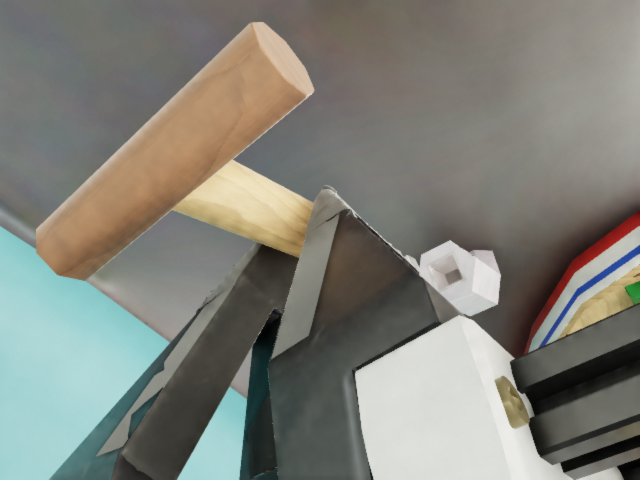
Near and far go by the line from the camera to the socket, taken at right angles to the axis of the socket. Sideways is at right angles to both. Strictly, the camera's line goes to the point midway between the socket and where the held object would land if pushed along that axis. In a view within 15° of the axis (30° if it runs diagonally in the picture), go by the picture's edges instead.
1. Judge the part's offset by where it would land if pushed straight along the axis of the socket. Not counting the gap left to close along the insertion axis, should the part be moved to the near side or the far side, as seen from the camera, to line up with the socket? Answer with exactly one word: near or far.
far

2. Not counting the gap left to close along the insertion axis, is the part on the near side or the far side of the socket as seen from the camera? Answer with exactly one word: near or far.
near

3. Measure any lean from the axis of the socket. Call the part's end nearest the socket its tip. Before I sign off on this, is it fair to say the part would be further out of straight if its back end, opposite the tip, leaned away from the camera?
Yes

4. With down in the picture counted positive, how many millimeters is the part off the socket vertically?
8 mm
